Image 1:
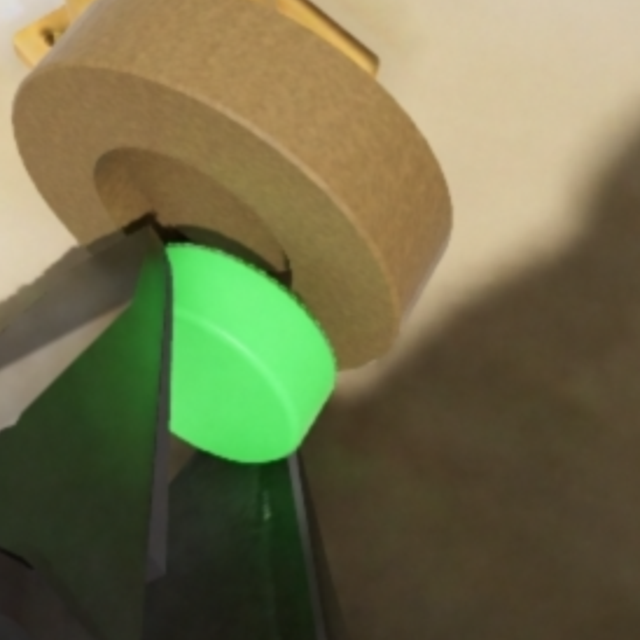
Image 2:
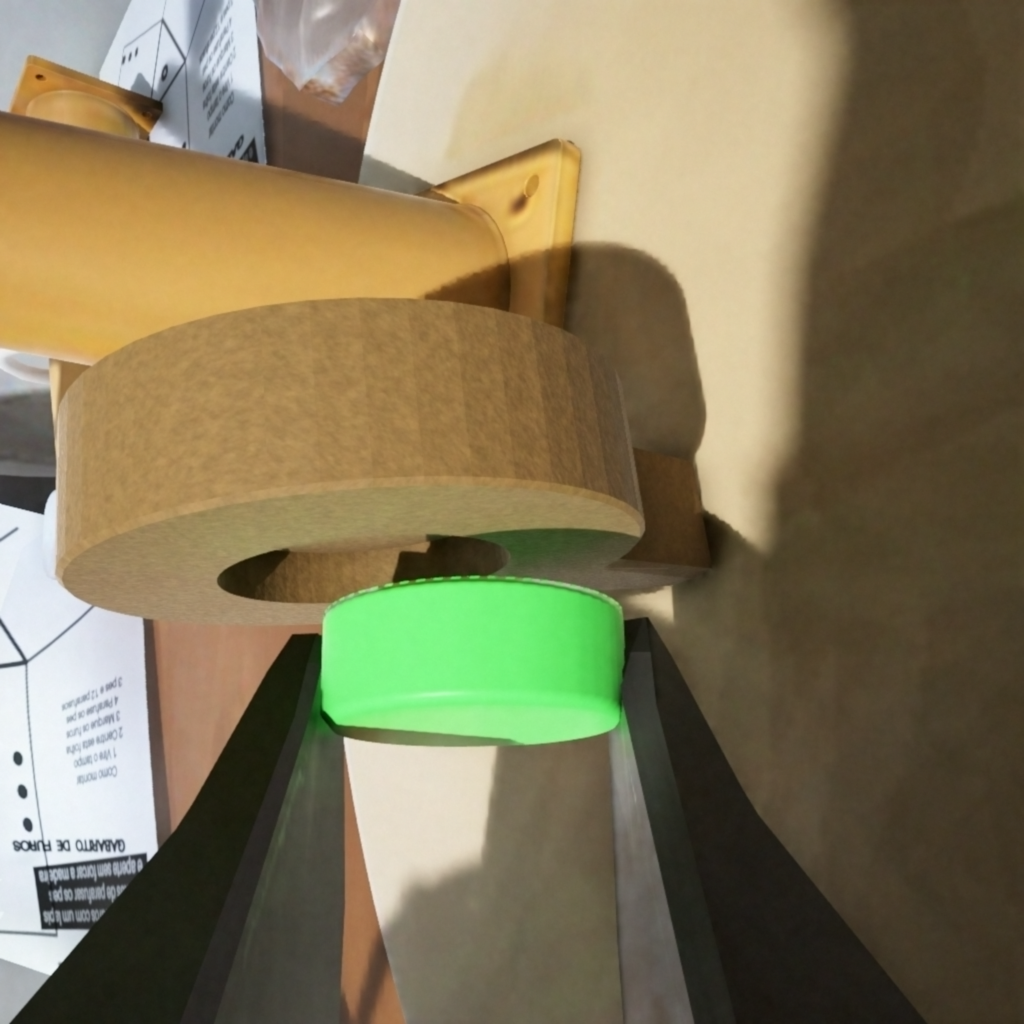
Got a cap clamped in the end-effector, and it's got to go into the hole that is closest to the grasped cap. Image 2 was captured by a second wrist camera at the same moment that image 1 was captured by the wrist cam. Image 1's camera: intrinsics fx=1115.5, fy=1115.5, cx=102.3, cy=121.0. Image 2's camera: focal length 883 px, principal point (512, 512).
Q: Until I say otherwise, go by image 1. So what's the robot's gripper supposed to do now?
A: Swing the cap's back end 7.9° further from the camera, pivoting on its leading end. Move the cap 13.3 mm to the left and 2.2 mm nearer to the camera. Then push it straight in.
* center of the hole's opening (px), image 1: (189, 229)
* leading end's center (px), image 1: (232, 327)
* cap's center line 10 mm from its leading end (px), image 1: (198, 378)
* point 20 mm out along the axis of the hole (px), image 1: (116, 333)
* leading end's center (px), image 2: (474, 620)
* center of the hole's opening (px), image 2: (368, 573)
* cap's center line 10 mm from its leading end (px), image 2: (475, 711)
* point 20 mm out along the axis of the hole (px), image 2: (381, 744)
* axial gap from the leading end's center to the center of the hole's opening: 8.2 mm
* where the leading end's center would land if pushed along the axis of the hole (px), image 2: (466, 550)
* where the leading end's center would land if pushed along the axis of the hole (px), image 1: (259, 285)
